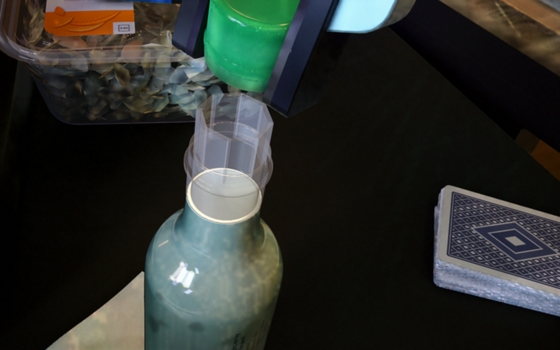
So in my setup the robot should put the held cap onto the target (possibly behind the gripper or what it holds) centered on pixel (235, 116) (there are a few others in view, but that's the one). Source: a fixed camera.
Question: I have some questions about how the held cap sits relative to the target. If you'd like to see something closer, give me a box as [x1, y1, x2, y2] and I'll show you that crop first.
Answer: [140, 0, 350, 210]
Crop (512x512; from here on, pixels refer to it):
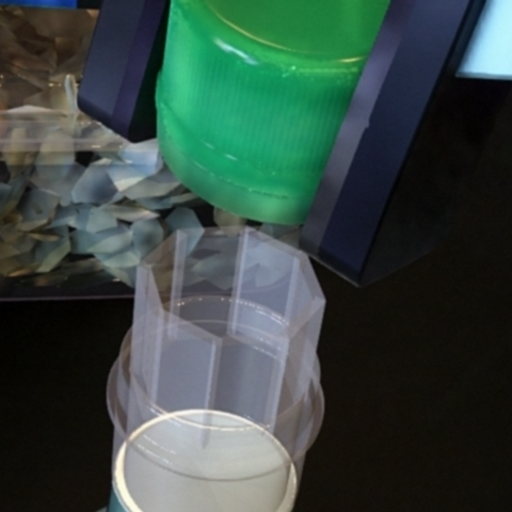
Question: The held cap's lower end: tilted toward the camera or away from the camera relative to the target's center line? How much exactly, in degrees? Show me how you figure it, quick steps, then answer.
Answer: If it were straight, the held cap would be seen about 55° from end-on
It's seen about 50° from end-on
Its top leans 55 - 50 = 5° toward the camera, so its lower end points away from the camera
Answer: 5° away
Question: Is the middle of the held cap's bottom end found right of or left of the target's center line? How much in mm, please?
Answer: 2.4 mm right
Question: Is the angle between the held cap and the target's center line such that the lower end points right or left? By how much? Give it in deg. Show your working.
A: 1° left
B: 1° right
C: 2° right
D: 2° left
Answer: Lower end at (274, 144)
10 mm back along its center line: (288, 68)
If it were straight, that would be at (285, 63)
The difference has a component of 3.2 px right
At about 9.86 px/mm, that's 3.2 / 9.86 = 0.3 mm
Its top leans asin(0.3 / 10) = 2° that way, so its lower end points left
Answer: D
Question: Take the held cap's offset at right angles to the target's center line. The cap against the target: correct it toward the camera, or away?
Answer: toward the camera
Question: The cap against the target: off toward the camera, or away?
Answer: away
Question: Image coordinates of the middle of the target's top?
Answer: (233, 283)
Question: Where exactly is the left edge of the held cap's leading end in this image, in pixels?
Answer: (156, 123)
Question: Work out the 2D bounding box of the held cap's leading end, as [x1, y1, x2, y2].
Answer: [155, 69, 389, 226]
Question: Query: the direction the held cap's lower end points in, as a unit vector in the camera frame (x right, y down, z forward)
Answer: [-0.18, 0.63, 0.76]
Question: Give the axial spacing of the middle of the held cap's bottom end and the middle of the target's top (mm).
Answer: 13.7
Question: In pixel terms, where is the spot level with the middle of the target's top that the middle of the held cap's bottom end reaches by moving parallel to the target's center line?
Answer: (260, 244)
